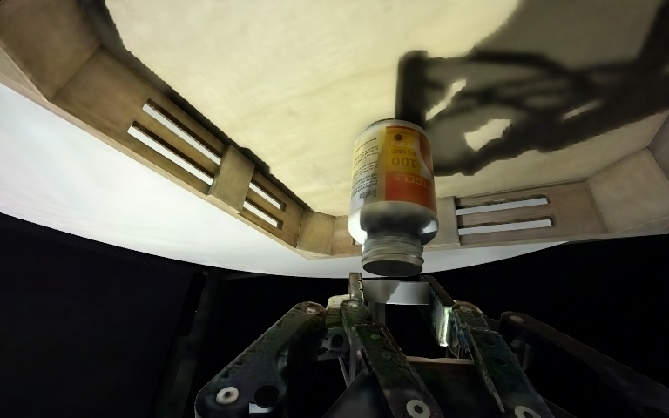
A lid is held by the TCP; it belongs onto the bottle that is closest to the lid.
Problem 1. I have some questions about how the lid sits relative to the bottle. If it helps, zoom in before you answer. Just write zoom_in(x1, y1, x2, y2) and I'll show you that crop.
zoom_in(330, 210, 450, 330)
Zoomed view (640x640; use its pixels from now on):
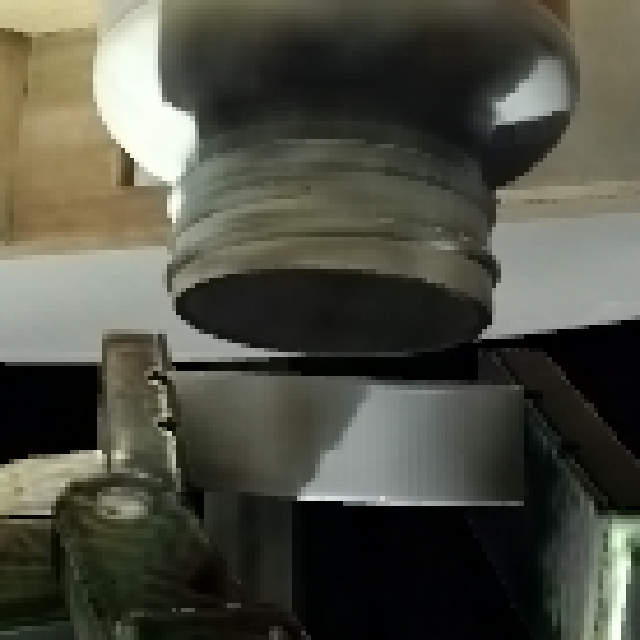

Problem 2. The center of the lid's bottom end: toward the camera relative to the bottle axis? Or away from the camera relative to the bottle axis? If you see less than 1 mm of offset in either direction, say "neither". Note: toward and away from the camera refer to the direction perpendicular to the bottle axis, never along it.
Away

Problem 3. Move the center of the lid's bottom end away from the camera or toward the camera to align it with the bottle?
Toward

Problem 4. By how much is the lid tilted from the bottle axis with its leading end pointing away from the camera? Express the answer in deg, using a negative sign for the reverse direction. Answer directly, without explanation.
-13.3

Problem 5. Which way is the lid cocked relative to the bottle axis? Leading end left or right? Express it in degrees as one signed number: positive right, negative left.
-0.4

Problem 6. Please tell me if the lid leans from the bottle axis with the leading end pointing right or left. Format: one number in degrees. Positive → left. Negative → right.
+0.4

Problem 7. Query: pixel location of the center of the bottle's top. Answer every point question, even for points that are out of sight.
x=329, y=316

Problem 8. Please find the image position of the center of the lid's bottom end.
x=332, y=378

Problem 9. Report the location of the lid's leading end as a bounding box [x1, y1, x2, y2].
[151, 370, 523, 387]

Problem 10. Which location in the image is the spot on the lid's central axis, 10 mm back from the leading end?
x=333, y=474

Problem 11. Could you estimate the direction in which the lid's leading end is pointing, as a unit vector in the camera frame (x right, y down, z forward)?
[0.04, -0.96, 0.27]

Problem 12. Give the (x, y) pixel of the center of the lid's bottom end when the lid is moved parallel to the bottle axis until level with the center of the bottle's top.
x=331, y=324

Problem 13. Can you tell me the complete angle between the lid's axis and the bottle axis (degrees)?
13.3°
